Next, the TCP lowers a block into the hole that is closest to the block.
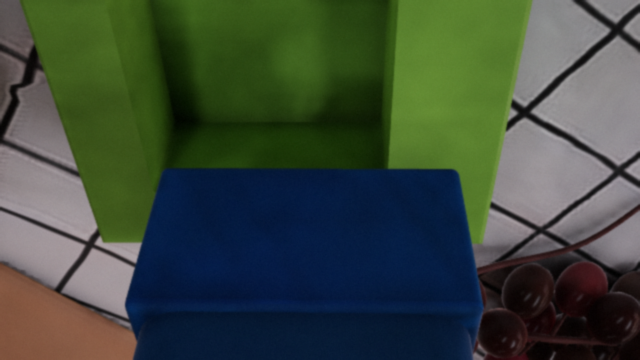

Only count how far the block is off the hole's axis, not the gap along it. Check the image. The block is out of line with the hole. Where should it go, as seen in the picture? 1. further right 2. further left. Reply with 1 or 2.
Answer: 2
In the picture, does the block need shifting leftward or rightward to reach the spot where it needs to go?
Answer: It needs shifting leftward.
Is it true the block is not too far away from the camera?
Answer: No
